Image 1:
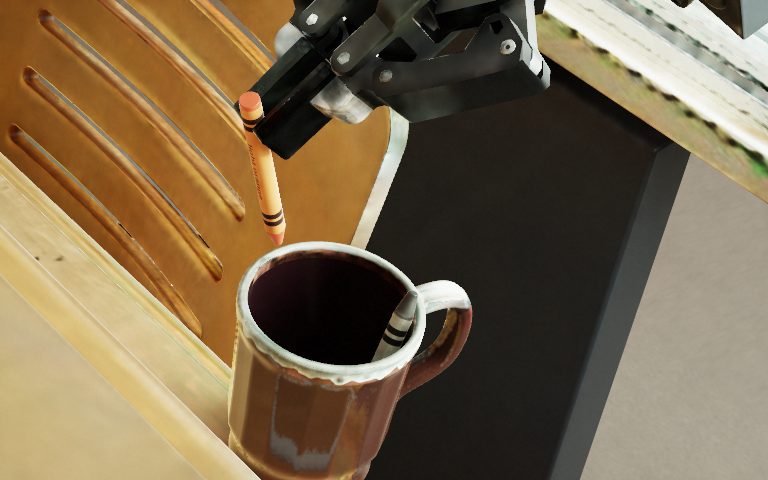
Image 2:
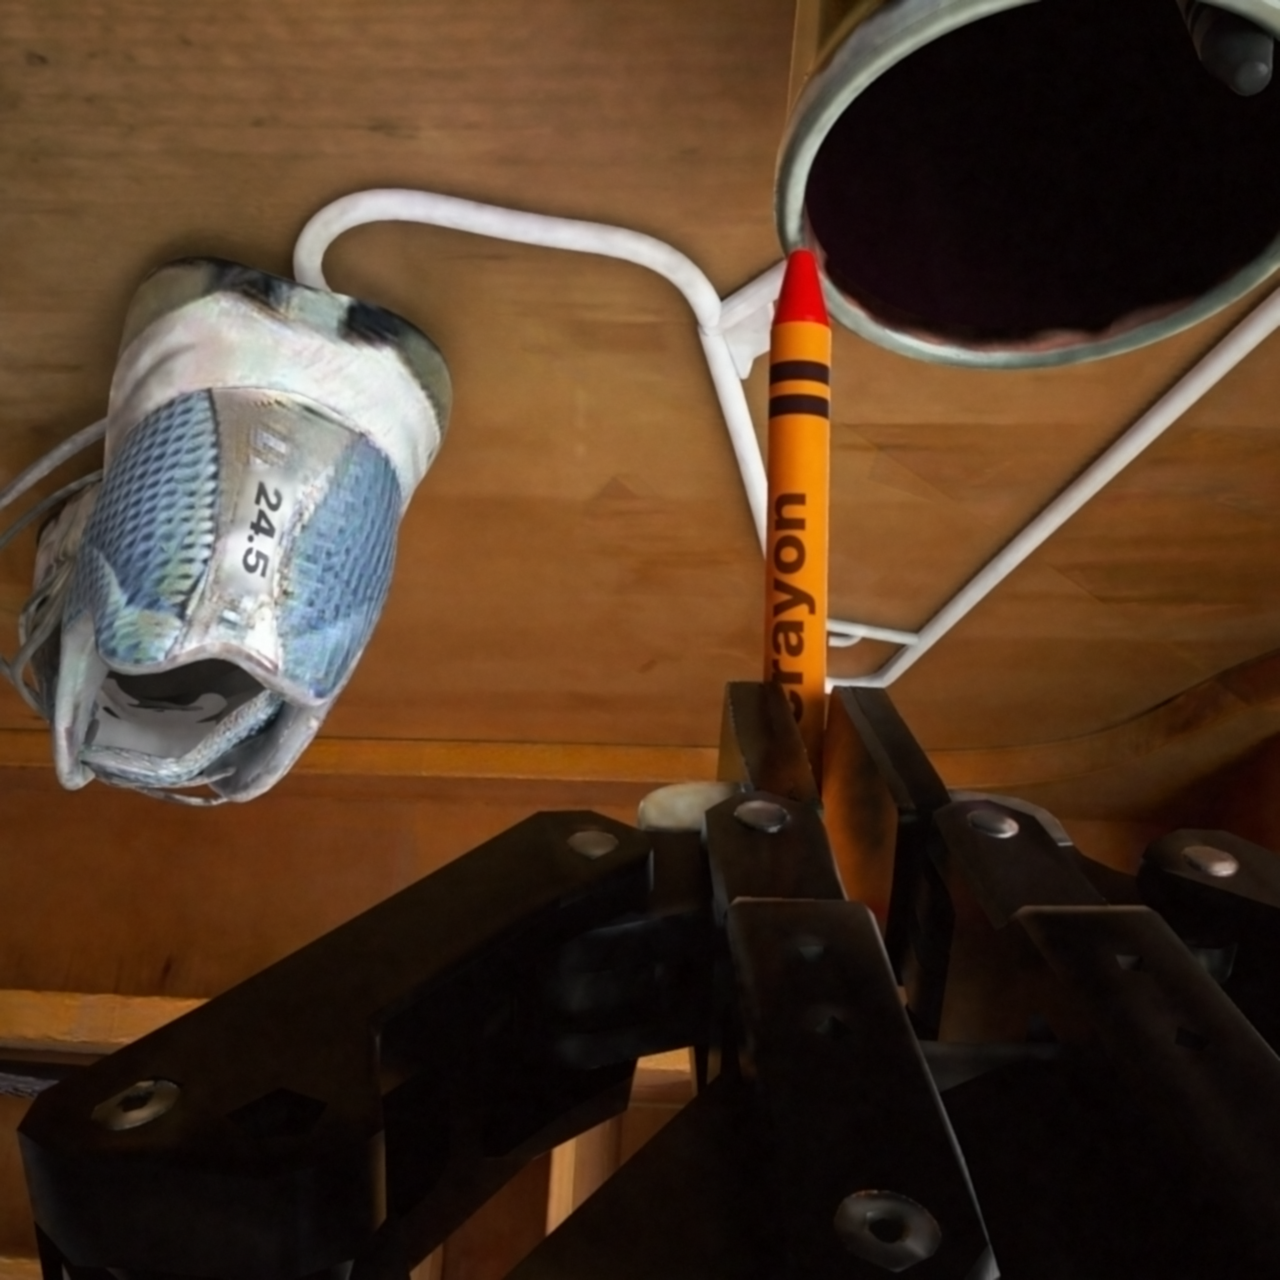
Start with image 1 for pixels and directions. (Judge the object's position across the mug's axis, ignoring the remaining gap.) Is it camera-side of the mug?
No.
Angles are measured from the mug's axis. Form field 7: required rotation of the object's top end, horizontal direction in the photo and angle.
Right, 13°
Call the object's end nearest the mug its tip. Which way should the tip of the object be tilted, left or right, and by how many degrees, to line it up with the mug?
Left, 13 degrees
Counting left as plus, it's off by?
25.5 mm
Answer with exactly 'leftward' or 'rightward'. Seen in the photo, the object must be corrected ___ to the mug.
rightward
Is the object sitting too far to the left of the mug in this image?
Yes
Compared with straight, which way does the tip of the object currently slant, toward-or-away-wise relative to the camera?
Away from the camera
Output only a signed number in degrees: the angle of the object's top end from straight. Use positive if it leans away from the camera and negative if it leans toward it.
-15
